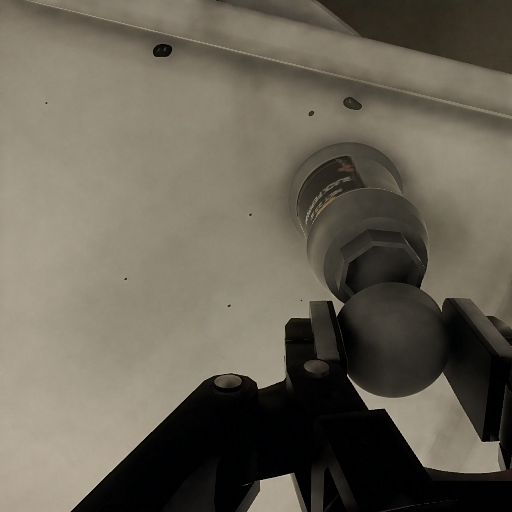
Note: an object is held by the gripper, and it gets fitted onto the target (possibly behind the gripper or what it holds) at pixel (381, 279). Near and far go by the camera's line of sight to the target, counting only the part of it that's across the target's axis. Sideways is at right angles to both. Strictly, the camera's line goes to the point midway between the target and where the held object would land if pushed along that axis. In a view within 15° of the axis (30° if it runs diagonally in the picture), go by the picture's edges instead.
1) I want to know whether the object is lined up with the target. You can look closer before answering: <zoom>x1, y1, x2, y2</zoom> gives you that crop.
<zoom>252, 200, 512, 460</zoom>
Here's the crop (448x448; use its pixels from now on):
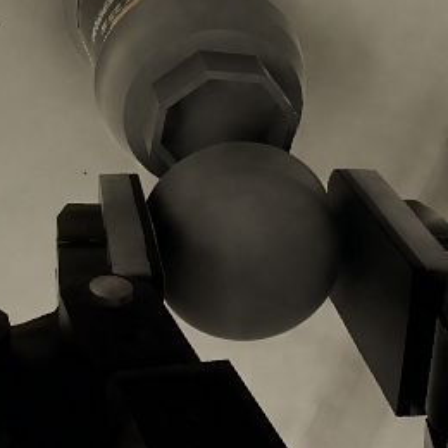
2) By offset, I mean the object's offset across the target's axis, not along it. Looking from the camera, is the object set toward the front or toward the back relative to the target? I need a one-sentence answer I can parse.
It is set toward the back.
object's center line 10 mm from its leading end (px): (248, 261)
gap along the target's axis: 11 mm
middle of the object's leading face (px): (235, 231)
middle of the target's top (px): (223, 136)
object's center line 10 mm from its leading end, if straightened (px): (250, 268)
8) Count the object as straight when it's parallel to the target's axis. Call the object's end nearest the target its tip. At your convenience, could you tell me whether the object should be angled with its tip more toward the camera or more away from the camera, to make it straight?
Toward
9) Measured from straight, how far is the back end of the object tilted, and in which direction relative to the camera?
7°, toward the camera
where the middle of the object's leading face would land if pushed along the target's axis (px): (221, 197)
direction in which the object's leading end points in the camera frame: [0.02, -0.32, 0.95]
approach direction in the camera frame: [-0.02, -0.43, 0.90]
